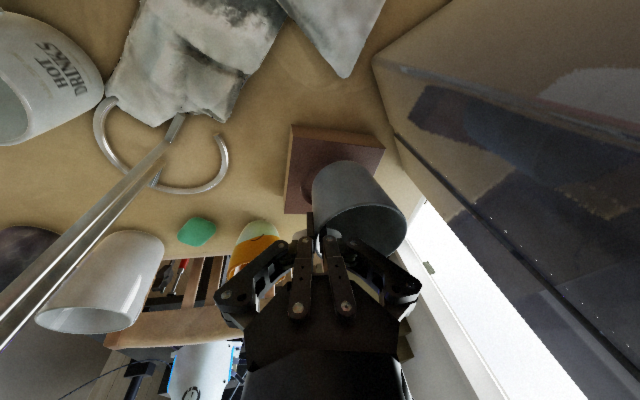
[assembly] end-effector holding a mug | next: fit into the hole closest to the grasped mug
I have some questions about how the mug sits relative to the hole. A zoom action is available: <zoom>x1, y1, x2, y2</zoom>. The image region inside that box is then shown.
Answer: <zoom>270, 120, 420, 270</zoom>
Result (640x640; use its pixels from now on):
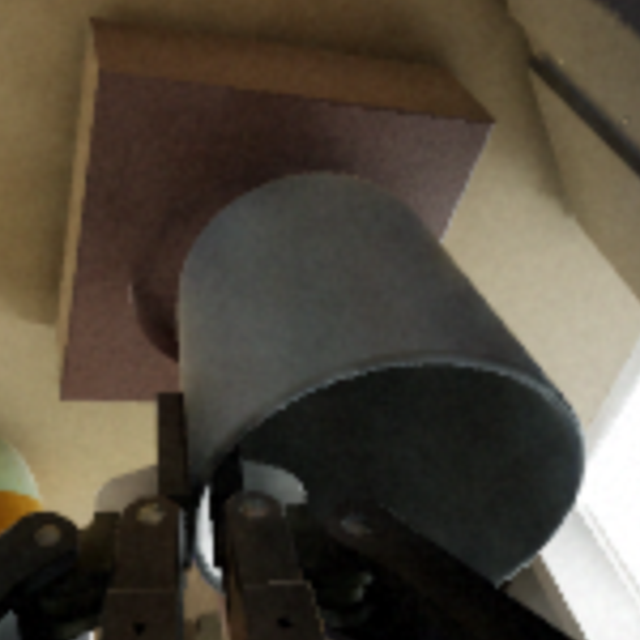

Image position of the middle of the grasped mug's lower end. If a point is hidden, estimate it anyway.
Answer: (306, 289)

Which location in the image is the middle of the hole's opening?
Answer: (258, 282)

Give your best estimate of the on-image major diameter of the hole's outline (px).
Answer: 259

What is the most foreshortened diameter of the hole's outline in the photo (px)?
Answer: 200

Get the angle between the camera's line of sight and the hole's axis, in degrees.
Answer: 39

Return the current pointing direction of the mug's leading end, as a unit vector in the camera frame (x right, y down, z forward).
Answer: [-0.11, -0.60, 0.79]

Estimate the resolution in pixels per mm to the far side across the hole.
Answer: 2.3

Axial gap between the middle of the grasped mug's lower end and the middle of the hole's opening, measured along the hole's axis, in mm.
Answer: 21.5 mm

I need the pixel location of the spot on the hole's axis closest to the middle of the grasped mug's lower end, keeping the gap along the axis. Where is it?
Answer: (273, 323)

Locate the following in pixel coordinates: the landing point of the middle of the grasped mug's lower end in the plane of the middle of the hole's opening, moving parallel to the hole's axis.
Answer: (289, 248)

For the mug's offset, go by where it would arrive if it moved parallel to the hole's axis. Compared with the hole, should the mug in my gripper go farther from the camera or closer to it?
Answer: It should go farther from the camera.

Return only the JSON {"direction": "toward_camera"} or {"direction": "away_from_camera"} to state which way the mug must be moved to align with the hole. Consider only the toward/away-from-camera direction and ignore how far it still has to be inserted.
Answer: {"direction": "away_from_camera"}

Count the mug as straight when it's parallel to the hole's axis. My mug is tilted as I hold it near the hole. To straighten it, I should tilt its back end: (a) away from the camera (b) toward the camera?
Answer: a

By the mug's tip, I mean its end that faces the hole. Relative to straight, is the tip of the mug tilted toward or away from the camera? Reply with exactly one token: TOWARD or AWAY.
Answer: AWAY
